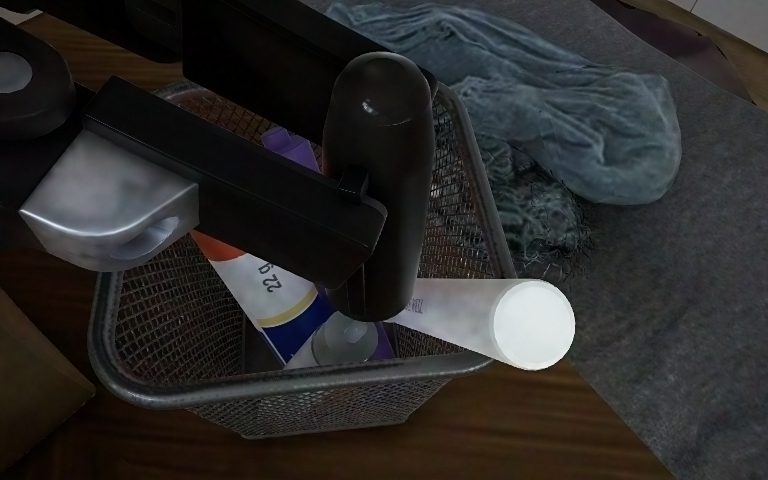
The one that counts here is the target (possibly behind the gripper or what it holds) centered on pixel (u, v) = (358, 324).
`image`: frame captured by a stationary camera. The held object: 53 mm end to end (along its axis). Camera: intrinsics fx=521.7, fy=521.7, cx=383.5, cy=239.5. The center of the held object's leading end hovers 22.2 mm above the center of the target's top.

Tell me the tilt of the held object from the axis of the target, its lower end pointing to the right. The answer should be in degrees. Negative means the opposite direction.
0

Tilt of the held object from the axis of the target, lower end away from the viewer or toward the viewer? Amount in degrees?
away, 1 degree

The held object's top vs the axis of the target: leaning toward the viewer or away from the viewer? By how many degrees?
toward, 1 degree
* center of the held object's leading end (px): x=369, y=280
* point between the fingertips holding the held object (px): x=383, y=190
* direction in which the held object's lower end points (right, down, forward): [-0.05, 0.54, 0.84]
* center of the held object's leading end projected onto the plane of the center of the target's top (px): x=367, y=326
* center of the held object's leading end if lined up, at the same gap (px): x=360, y=278
